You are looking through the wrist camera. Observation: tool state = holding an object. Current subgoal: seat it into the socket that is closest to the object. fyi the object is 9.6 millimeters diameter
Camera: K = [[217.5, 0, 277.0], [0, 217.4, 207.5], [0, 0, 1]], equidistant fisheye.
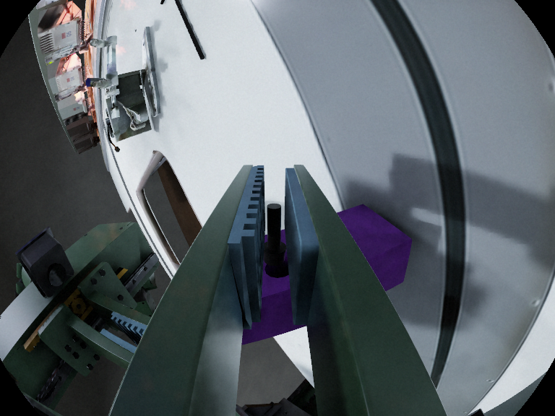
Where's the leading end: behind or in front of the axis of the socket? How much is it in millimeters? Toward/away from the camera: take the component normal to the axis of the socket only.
Behind, 0.3 mm
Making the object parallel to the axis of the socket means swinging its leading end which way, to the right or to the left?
Right
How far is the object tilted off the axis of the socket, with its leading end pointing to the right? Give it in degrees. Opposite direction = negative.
-12
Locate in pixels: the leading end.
(274, 259)
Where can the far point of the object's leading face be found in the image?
(272, 253)
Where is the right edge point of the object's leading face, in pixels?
(284, 258)
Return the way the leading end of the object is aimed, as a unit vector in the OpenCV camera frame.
[-0.01, 0.92, 0.40]
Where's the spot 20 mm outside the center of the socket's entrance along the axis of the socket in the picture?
(269, 225)
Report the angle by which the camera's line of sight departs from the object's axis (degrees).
53°
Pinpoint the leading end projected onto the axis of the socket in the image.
(278, 258)
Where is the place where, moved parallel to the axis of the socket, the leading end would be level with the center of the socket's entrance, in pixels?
(276, 267)
